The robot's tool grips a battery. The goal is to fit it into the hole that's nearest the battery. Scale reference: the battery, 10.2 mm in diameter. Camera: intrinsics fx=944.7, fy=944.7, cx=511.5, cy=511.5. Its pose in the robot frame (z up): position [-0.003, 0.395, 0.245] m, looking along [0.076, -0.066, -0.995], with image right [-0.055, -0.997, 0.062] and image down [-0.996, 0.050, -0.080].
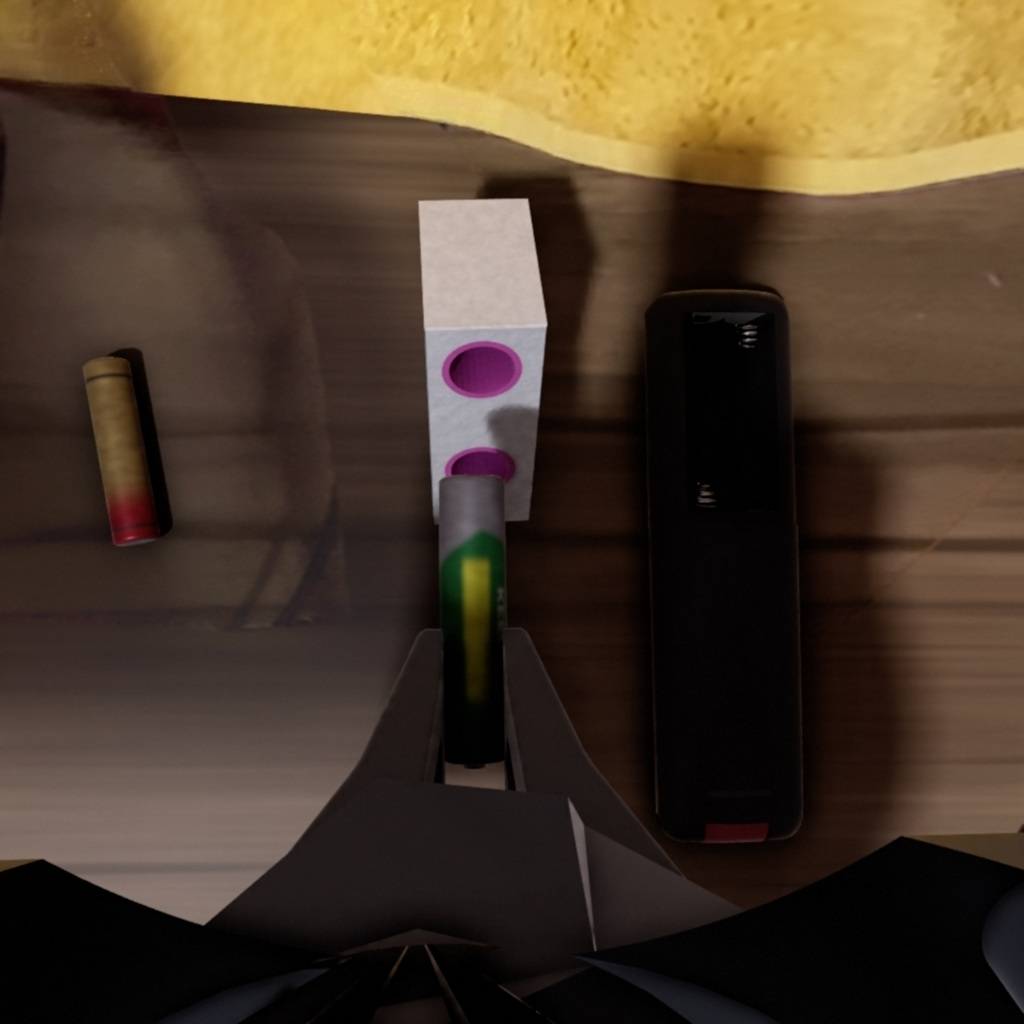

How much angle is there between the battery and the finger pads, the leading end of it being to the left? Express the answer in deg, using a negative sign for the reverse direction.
0
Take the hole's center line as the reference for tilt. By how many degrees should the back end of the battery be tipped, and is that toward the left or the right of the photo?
4°, toward the right.
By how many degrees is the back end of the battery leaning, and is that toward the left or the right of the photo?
4°, toward the left.
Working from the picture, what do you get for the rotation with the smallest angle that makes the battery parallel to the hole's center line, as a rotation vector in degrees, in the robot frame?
[1, 31, 3]
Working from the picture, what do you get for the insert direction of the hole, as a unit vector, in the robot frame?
[0.85, 0.01, -0.52]
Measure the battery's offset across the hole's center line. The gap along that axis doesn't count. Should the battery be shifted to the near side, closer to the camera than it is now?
No
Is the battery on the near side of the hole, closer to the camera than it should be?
Yes
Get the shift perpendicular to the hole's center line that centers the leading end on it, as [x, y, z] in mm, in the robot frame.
[-2.7, -3.5, -4.4]
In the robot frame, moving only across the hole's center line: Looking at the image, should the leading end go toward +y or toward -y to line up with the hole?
-y
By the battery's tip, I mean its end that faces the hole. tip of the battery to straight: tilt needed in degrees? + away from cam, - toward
+31°
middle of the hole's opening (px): x=482, y=370
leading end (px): x=471, y=477
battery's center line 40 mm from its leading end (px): x=474, y=738
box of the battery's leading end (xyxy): [438, 473, 504, 481]
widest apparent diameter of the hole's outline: 67 px
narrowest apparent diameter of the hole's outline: 47 px
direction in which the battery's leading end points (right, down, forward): [-0.02, -1.00, 0.09]
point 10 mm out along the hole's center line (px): x=486, y=412
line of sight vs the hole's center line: 46°
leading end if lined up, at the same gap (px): x=493, y=496
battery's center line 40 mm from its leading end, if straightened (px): x=490, y=716
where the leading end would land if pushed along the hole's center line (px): x=461, y=350
